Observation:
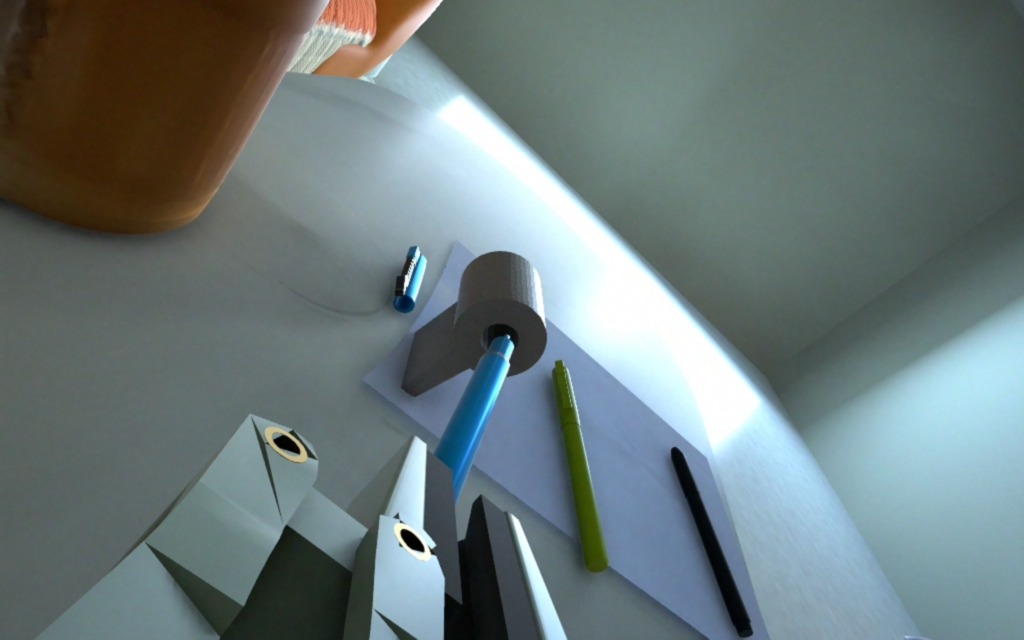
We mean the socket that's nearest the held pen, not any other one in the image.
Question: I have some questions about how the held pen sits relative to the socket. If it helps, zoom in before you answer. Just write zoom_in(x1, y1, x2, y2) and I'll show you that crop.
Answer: zoom_in(430, 250, 610, 430)
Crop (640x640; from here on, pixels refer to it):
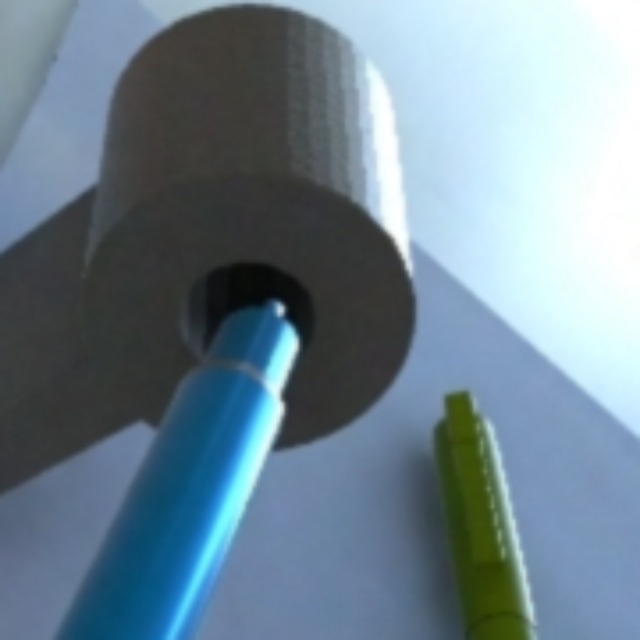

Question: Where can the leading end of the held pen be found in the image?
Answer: (274, 306)

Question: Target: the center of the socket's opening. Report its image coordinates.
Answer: (247, 320)

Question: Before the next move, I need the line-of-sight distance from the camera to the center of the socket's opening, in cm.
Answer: 23.3 cm

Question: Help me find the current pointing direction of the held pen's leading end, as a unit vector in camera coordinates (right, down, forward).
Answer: [0.19, -0.42, 0.89]

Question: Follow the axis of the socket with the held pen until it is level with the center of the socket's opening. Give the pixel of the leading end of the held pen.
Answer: (274, 255)

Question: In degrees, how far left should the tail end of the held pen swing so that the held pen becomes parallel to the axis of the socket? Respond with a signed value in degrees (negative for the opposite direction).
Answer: -11.7

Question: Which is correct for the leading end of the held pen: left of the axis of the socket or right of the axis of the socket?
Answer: Right

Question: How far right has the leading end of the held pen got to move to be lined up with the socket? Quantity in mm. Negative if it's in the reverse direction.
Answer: -3.1

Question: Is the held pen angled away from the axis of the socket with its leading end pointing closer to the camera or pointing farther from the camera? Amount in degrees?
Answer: Farther, 5.7°

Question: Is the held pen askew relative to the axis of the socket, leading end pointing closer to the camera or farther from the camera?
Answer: Farther

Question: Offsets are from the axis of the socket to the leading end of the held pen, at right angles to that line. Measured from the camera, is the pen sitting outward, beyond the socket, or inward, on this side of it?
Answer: Inward

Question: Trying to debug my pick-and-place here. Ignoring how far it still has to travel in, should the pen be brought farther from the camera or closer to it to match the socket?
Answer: Farther

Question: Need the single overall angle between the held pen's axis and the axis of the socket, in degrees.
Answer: 13.0°
